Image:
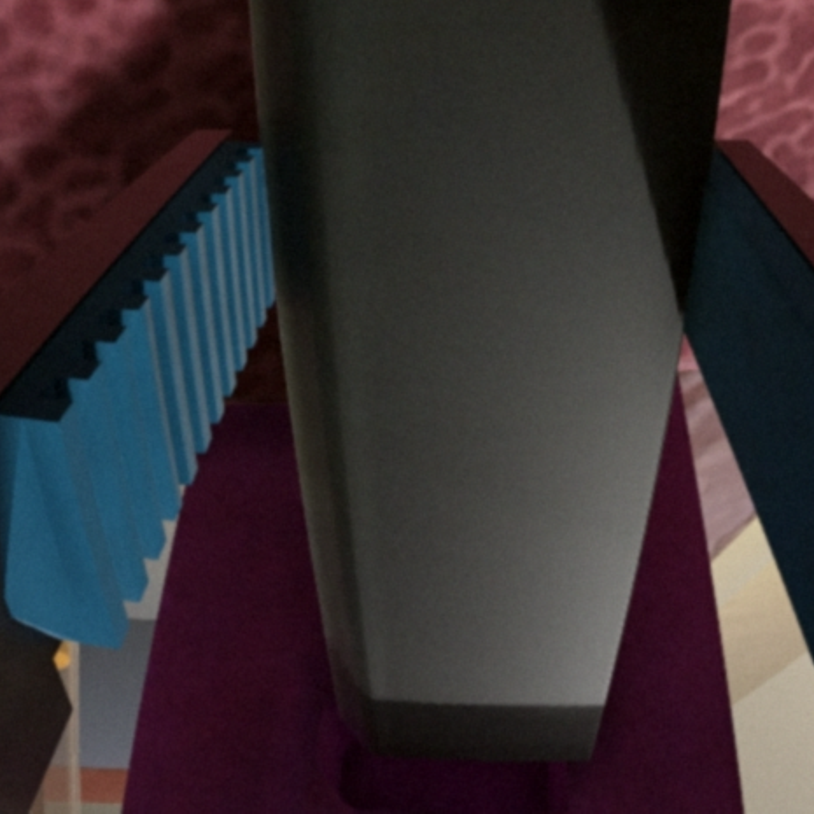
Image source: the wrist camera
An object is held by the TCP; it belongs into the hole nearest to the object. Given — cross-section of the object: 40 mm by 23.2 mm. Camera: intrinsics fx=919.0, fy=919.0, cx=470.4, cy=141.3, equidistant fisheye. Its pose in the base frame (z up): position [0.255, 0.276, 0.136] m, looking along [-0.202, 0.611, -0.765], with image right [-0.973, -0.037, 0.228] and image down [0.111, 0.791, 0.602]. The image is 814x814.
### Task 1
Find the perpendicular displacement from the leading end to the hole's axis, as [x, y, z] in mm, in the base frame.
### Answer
[4.9, 0.1, 4.9]
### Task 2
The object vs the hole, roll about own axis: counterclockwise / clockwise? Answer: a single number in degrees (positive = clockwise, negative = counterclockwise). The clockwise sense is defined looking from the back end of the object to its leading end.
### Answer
1
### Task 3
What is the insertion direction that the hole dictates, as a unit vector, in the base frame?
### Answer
[-0.02, 1.00, 0.00]
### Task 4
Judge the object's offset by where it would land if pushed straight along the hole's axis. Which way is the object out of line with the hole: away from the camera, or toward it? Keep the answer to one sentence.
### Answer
It is out of line away from the camera.
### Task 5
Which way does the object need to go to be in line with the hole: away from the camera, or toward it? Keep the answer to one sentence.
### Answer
It needs to go toward the camera.
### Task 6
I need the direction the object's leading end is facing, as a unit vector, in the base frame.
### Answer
[0.03, 0.98, 0.21]
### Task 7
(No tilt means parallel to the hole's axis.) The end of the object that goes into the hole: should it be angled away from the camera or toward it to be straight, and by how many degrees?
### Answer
Away from the camera, 13°
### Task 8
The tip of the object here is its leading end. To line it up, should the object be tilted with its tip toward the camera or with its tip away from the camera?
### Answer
Tilt it 13° with its tip away from the camera.
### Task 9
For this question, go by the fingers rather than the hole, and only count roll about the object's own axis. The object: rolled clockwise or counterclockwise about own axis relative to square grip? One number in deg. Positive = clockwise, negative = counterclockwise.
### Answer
0
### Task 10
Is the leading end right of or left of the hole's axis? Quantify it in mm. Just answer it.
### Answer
Right, 3.7 mm
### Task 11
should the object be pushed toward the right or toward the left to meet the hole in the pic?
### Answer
toward the left
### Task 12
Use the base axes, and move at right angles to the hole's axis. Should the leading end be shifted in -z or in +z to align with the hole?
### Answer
+z
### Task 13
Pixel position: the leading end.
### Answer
[463, 701]
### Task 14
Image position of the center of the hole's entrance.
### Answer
[441, 745]
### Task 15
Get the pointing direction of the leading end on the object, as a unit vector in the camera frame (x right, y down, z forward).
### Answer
[-0.02, 0.90, 0.43]
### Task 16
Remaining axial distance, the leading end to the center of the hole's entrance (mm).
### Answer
Hard to tell when looking along the axis: about 0 to 12 mm. A side view would settle it.
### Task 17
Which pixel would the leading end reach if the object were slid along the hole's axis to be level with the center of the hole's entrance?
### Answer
[463, 714]
